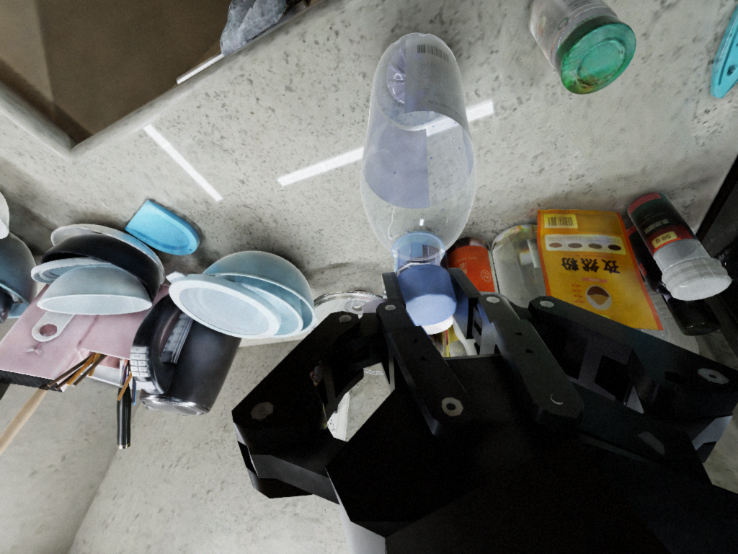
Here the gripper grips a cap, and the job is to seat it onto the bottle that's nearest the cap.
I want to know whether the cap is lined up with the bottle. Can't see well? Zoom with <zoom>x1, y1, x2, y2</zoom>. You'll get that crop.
<zoom>370, 230, 470, 330</zoom>
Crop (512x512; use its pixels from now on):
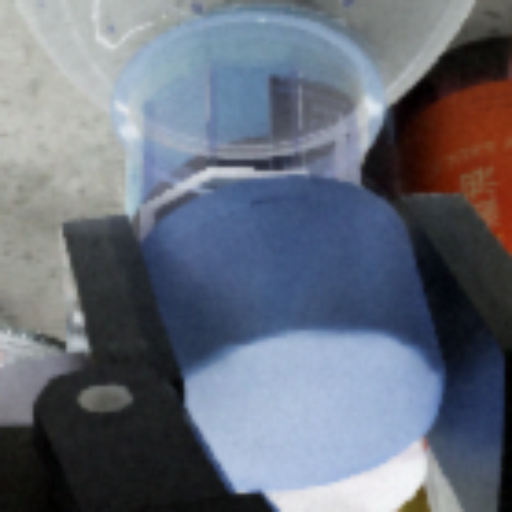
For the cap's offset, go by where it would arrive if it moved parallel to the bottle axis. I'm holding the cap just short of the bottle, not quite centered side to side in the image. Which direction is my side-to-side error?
Rightward.
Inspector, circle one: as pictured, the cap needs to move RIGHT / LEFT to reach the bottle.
Left
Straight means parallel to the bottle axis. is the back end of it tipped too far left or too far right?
right
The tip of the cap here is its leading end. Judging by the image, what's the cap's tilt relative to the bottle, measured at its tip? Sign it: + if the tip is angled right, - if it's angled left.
-8°
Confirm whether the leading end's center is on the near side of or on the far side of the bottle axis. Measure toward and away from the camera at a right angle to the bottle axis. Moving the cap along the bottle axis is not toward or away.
far side
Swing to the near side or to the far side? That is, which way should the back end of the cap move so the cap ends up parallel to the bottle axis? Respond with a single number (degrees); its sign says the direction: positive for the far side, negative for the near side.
+4
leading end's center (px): (267, 271)
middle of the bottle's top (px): (248, 236)
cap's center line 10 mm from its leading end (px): (283, 347)
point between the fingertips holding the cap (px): (259, 289)
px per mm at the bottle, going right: 9.5
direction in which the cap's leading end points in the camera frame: [-0.06, -0.76, 0.65]
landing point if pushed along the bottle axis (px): (266, 243)
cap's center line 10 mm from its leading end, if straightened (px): (268, 351)
